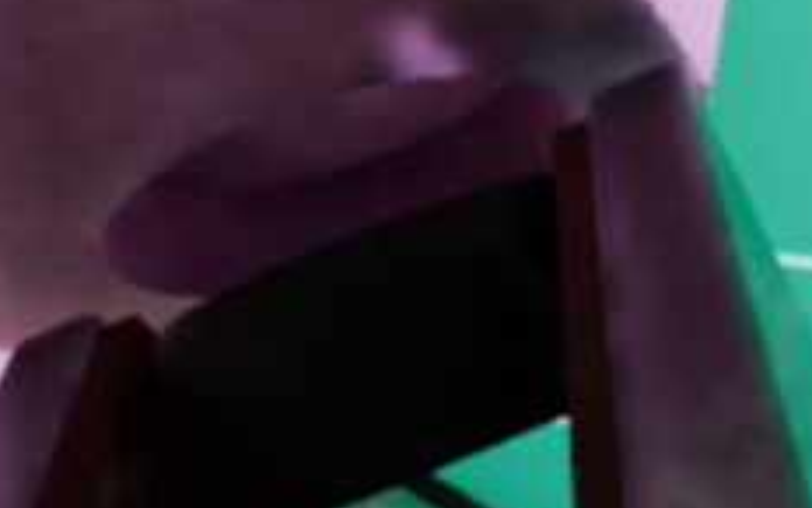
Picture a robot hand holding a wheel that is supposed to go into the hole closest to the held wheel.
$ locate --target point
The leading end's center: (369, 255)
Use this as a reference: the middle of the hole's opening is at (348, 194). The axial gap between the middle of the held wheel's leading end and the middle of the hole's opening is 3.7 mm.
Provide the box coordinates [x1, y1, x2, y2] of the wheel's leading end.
[146, 166, 580, 342]

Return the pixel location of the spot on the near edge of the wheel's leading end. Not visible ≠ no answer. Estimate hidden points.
(366, 226)

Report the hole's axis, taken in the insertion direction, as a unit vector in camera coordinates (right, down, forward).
[-0.31, -0.85, 0.44]

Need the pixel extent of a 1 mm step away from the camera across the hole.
6.7

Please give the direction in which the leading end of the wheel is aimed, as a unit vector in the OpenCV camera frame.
[-0.37, -0.90, 0.21]

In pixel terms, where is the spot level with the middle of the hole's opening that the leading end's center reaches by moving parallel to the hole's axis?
(351, 192)

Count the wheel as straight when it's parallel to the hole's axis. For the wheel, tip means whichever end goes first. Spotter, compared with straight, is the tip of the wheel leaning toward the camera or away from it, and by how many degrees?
Toward the camera, 13.1°

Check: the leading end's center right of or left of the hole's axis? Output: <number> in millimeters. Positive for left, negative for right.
-0.2

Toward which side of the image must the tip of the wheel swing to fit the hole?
Right
